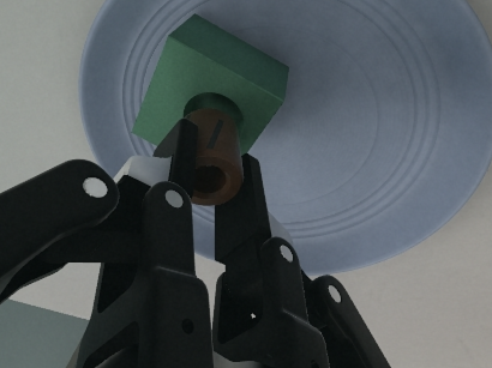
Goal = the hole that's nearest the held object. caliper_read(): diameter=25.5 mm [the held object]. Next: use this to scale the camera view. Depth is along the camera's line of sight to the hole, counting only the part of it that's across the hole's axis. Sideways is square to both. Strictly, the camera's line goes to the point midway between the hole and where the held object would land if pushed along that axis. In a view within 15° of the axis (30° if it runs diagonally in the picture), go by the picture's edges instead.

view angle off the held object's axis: 34.3°
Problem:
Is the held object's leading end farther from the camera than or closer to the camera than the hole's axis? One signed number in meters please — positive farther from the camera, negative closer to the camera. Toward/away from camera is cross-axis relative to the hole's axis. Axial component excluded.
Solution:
0.0016
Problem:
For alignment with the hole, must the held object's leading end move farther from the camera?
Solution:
no
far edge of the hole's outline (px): (202, 143)
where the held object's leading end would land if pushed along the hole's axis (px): (211, 123)
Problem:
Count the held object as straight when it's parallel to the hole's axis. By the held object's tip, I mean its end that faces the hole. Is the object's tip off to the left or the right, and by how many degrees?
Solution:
The left, 13.9°
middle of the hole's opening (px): (213, 120)
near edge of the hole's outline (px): (224, 95)
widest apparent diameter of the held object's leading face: 59 px
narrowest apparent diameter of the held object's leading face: 48 px
